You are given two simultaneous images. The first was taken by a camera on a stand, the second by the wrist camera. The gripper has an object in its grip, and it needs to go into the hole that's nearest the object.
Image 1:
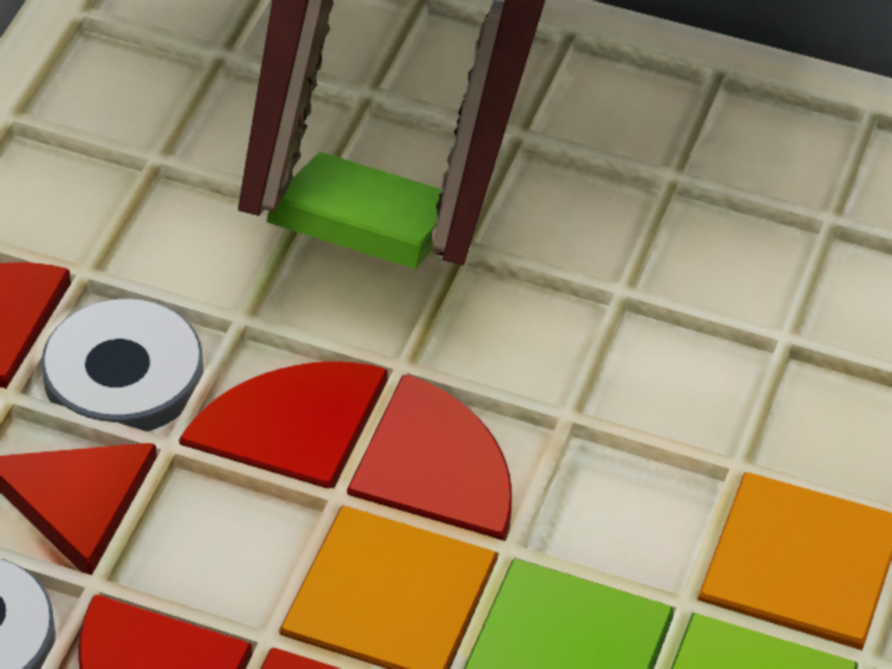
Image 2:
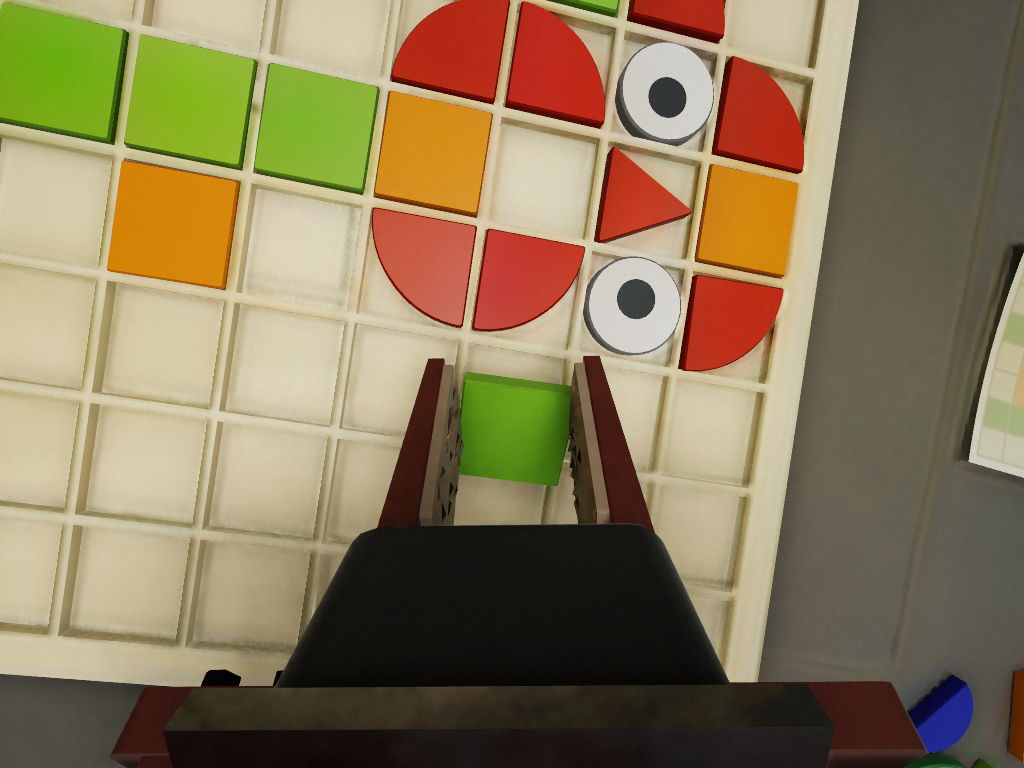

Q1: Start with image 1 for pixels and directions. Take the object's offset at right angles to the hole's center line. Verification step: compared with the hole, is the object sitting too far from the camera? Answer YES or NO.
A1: YES
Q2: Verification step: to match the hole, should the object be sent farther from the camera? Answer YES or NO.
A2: NO
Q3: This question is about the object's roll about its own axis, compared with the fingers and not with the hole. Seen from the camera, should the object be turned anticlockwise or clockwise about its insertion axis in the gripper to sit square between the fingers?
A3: Anticlockwise
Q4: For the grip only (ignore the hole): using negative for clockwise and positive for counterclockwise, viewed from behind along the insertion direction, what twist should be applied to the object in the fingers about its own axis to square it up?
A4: 10°
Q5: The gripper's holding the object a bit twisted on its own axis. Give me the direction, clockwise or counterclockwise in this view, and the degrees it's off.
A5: Clockwise, 10°
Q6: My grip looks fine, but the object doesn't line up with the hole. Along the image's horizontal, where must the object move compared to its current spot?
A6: To the left of it.
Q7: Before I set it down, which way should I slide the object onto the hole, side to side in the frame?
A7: Left
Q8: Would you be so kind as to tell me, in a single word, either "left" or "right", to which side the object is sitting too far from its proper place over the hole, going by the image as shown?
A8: right
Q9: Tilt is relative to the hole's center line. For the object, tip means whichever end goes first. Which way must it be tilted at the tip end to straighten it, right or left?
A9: right
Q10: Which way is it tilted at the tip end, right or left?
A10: left
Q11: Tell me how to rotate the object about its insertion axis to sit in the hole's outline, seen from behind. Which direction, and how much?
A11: Clockwise, 2 degrees
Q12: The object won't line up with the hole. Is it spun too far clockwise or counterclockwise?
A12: It's spun 2° too far counterclockwise.
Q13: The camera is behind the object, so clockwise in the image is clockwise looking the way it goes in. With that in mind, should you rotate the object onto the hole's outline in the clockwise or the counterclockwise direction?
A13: Rotate it in the clockwise direction.
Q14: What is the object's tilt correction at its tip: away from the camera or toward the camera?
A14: The tip needs 24° away from the camera.
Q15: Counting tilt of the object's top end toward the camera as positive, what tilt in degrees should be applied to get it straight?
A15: 24°
